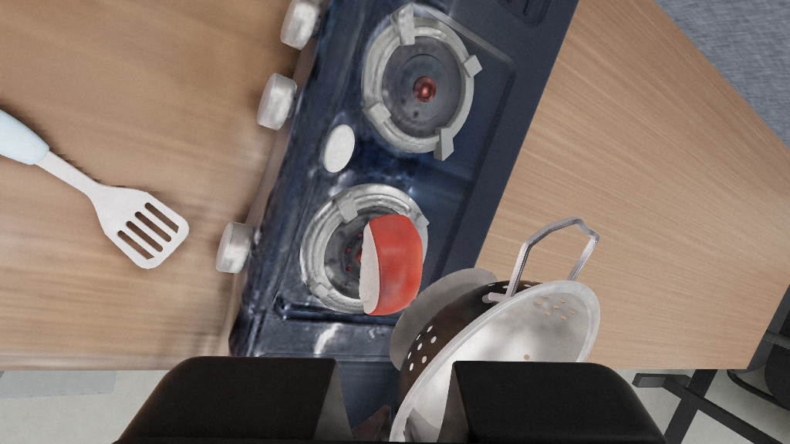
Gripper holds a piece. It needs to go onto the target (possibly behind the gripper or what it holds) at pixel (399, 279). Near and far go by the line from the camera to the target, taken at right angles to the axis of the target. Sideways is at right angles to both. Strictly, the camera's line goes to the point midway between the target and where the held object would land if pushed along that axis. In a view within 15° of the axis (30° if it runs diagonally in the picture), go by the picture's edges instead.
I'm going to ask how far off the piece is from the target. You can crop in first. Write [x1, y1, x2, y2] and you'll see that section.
[340, 220, 560, 440]
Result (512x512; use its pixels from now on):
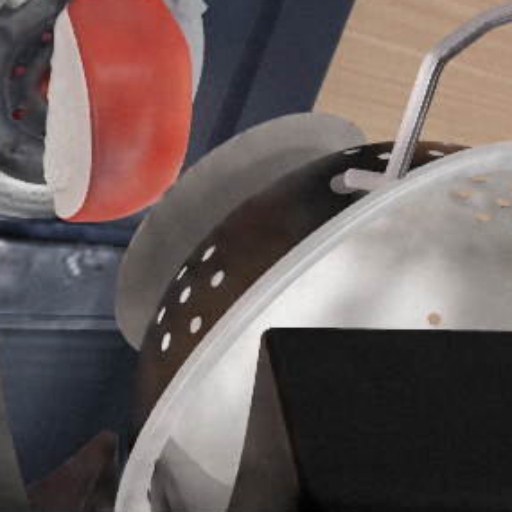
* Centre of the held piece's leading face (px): (250, 240)
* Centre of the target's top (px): (137, 138)
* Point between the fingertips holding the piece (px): (132, 454)
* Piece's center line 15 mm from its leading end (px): (297, 294)
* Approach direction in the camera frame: [-0.46, -0.28, 0.84]
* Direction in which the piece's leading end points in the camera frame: [-0.47, -0.47, 0.75]
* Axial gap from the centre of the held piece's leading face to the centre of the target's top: 40.2 mm
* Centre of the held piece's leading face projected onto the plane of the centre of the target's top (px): (150, 153)
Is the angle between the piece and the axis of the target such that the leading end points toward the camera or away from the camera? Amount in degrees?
Toward, 9 degrees
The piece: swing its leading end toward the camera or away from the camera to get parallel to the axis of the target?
Away
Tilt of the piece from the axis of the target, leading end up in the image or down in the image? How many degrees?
Up, 7 degrees
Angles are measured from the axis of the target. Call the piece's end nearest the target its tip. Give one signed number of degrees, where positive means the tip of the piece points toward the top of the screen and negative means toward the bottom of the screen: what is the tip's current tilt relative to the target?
7
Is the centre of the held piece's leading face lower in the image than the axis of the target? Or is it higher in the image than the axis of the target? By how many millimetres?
Lower, 0.8 mm
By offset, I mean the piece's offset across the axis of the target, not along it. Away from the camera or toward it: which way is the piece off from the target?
away
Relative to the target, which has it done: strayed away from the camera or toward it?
away
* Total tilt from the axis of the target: 12 degrees
